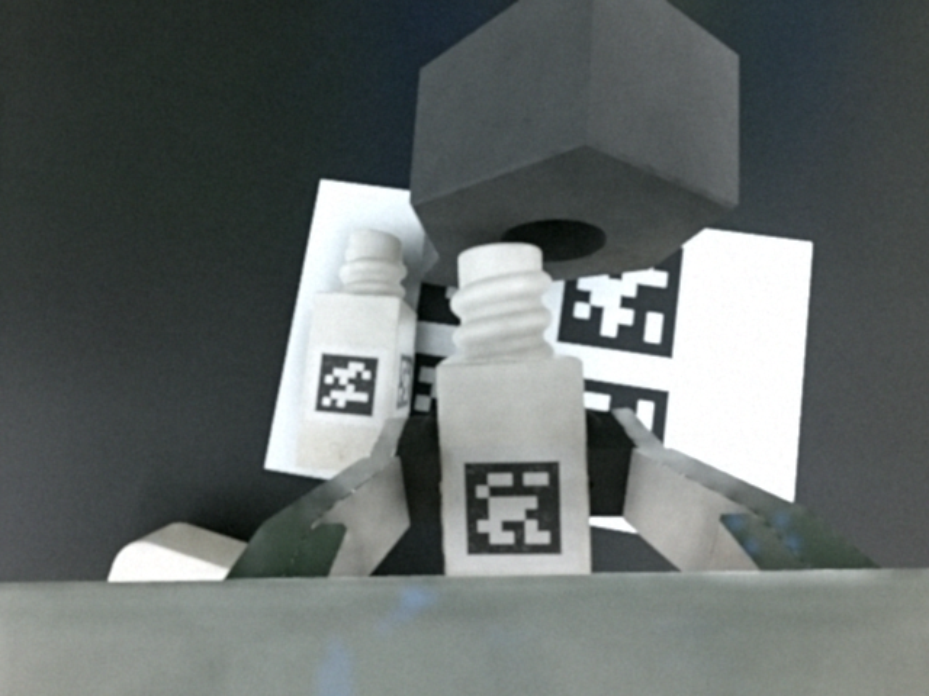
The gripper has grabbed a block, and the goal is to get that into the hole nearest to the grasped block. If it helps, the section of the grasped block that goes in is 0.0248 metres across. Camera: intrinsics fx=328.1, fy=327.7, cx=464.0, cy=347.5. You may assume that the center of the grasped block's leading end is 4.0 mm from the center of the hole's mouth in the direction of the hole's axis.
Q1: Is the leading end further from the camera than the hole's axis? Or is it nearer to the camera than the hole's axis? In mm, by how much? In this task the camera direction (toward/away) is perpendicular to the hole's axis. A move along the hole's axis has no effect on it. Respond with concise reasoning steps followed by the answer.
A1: Leading end at (499, 254), hole at (550, 244)
Gap along the axis ≈ 4.0 mm
Pushed straight in, it lands at (500, 238)
Its miss has a component of 5.1 px nearer to the camera
Scale that way ≈ 1.66 px/mm
Offset = 5.1 / 1.66 = 3.1 mm
Answer: nearer, 3.1 mm

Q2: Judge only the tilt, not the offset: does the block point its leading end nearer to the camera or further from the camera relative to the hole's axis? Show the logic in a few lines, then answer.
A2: If it were straight, the block would be seen about 69° from end-on
It's seen about 76° from end-on
Its rear end leans 76 - 69 = 7° further from the camera, so its leading end points nearer to the camera
Answer: nearer
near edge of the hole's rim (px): (556, 219)
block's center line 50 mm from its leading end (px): (507, 455)
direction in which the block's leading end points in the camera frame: [-0.05, -1.00, -0.03]
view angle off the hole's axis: 67 degrees
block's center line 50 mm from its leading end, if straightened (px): (485, 462)
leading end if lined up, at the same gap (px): (549, 259)
